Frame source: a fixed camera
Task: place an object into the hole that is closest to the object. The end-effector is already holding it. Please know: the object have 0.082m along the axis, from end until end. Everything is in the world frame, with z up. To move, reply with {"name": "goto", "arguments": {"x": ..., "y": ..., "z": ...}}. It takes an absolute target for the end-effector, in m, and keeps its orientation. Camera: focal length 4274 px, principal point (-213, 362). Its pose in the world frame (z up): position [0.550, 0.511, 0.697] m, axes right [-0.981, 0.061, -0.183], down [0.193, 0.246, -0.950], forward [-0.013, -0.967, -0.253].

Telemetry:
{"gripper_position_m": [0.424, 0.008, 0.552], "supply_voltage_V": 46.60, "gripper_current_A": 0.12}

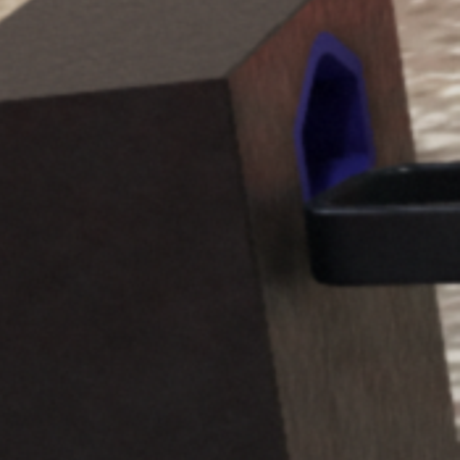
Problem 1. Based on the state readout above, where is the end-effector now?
[0.424, 0.008, 0.552]
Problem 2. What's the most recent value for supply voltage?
46.60 V
